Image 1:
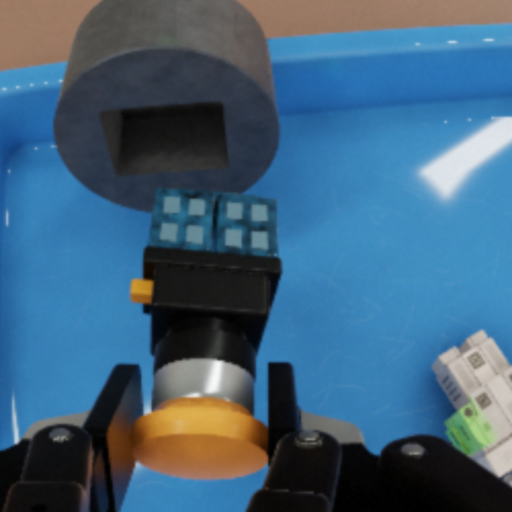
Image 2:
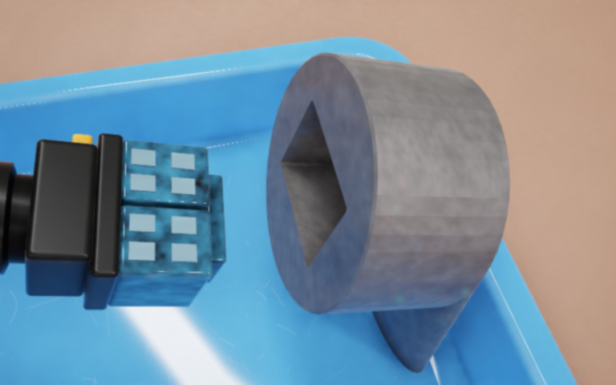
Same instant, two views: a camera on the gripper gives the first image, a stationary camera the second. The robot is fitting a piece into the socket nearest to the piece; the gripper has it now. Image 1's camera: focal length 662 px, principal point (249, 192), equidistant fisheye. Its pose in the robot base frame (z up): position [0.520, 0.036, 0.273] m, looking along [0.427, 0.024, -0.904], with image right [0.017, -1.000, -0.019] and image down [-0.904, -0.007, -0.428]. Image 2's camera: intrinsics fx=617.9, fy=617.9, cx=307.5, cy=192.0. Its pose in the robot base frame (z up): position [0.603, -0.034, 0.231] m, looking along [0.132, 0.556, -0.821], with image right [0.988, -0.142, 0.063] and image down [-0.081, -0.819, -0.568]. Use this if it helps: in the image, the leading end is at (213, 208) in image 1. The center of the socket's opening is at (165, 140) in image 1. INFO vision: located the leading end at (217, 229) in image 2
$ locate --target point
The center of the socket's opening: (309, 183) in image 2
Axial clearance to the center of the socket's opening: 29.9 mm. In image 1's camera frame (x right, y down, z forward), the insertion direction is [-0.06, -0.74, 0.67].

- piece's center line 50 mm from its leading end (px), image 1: (205, 355)
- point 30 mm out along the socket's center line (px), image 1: (162, 208)
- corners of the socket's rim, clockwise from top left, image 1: (98, 111), (222, 101), (228, 167), (115, 176)
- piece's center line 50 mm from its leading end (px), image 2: (6, 217)
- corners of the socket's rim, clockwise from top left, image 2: (312, 98), (347, 209), (307, 268), (280, 162)
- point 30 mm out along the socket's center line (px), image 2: (210, 179)
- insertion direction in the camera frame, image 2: [0.91, 0.03, 0.41]
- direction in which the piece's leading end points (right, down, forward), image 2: [0.92, 0.08, 0.37]
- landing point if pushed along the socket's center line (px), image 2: (320, 229)
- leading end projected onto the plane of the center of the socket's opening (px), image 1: (211, 140)
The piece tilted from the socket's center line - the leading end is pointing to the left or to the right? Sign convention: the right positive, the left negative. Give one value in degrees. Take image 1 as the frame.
+4
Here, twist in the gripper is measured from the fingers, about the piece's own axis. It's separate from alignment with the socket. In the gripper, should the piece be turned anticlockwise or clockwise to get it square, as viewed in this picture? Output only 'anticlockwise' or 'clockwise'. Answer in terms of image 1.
anticlockwise
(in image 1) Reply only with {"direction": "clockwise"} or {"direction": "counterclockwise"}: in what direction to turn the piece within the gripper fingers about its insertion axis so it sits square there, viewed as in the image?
{"direction": "counterclockwise"}
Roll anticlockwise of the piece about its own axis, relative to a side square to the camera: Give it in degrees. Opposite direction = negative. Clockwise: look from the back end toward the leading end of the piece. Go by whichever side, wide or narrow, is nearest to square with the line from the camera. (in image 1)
-3
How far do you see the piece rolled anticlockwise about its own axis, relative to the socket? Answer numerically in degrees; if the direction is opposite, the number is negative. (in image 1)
-10
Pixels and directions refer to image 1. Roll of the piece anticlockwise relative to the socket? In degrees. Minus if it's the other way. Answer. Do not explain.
-10
